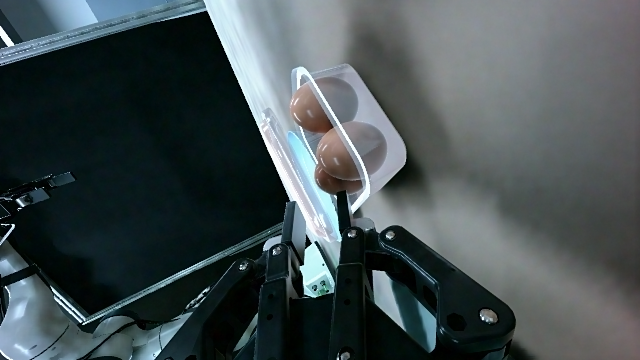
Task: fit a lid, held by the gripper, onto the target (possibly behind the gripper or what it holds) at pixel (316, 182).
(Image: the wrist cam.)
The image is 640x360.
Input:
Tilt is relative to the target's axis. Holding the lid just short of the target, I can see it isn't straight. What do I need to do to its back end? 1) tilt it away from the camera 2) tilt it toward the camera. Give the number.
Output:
2
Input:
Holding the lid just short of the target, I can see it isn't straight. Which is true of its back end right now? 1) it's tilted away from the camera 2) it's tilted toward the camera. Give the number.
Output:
1
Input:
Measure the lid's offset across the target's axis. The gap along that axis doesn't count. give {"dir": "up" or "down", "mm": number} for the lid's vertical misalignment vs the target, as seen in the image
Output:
{"dir": "up", "mm": 8}
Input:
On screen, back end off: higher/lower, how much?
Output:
Lower, 3°
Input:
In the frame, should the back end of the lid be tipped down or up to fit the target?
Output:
up
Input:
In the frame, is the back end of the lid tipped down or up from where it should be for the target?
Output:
down
